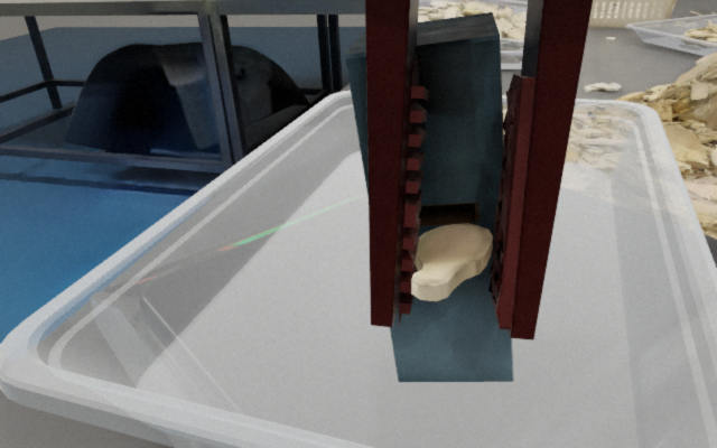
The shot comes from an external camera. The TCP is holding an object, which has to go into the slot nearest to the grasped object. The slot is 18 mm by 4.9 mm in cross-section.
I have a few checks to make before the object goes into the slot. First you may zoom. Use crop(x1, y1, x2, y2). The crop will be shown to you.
crop(350, 100, 620, 370)
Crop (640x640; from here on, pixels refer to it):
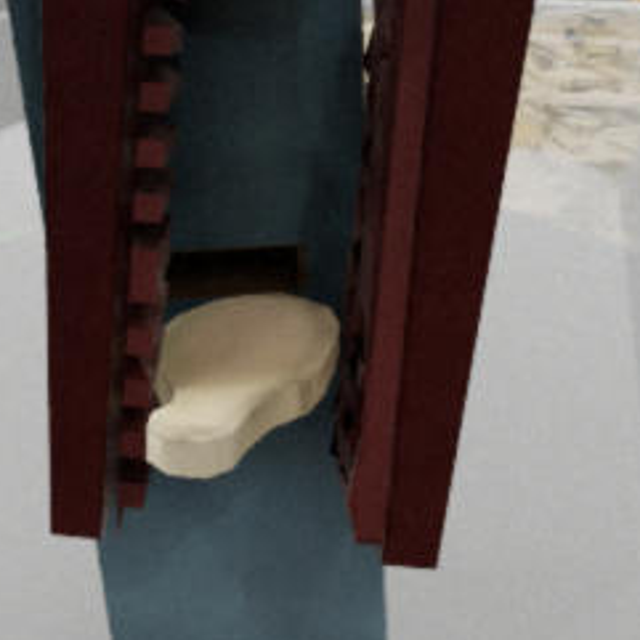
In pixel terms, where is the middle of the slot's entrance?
(203, 274)
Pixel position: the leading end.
(257, 307)
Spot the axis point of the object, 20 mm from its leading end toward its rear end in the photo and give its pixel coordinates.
(227, 384)
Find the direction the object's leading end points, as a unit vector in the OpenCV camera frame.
[0.28, -0.30, 0.91]
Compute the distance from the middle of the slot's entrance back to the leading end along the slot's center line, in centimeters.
0.2
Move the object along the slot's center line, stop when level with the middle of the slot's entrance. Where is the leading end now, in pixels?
(258, 295)
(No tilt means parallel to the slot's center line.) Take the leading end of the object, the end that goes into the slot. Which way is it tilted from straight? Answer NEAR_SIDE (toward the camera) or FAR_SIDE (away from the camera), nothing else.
FAR_SIDE
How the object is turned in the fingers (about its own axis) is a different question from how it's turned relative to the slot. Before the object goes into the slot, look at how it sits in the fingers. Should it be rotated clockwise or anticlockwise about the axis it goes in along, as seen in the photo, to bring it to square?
It should be rotated clockwise.
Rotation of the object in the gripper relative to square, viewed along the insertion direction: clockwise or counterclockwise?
Counterclockwise
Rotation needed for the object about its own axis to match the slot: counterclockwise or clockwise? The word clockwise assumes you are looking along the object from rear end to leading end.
clockwise
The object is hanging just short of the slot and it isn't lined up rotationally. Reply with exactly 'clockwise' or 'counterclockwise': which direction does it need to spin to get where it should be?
clockwise
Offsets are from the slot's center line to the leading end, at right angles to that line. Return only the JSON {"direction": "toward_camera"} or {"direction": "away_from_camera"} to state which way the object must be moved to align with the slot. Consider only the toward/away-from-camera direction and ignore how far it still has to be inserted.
{"direction": "toward_camera"}
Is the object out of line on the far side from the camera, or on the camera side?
On the far side from the camera, 2 mm.
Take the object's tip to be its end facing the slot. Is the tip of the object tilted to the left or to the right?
The tip is tilted to the right.
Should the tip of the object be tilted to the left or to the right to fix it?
The tip should be tilted to the left.
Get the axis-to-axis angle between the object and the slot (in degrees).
13
